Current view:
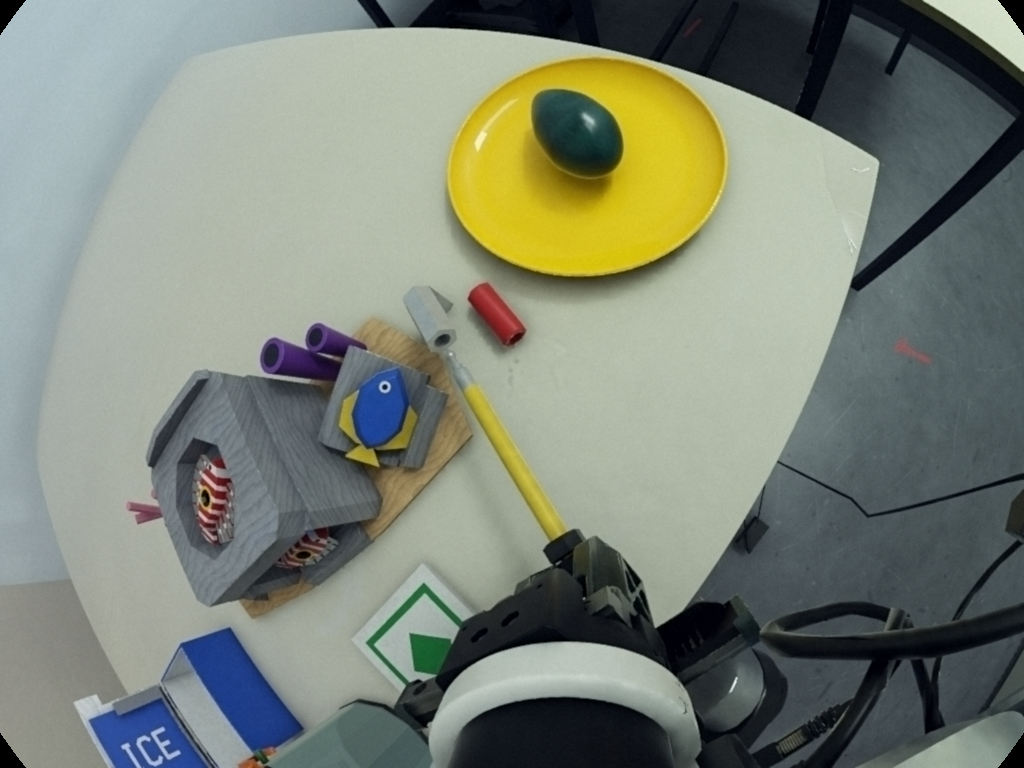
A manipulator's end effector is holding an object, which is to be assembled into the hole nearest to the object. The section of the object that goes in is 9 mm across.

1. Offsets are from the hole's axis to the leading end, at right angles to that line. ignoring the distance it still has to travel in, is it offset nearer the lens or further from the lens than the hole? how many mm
nearer the lens, 2.1 mm
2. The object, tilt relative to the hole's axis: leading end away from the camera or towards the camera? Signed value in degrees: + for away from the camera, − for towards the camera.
-1
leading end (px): [447, 350]
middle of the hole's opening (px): [442, 340]
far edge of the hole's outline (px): [445, 345]
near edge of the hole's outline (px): [439, 335]
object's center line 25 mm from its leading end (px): [466, 383]
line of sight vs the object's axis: 54 deg
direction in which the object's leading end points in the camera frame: [-0.49, -0.74, 0.46]
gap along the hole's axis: 9.2 mm
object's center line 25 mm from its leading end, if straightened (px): [466, 382]
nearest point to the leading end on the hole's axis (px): [448, 351]
